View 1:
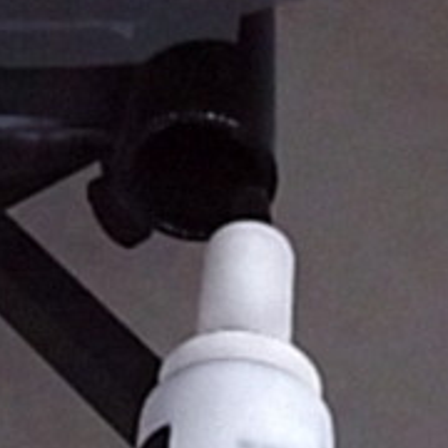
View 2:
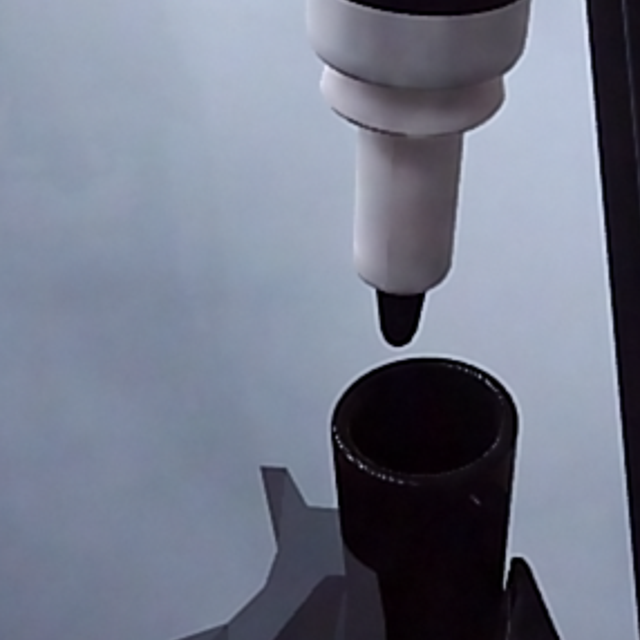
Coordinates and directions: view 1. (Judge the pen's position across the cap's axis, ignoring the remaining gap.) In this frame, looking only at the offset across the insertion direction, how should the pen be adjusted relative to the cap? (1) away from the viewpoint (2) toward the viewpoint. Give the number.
1
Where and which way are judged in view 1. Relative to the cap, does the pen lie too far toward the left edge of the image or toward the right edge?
It lies too far toward the right edge.
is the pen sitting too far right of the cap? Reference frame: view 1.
yes
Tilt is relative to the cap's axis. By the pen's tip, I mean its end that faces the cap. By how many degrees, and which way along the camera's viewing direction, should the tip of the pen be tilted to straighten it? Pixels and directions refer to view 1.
3° away from the camera
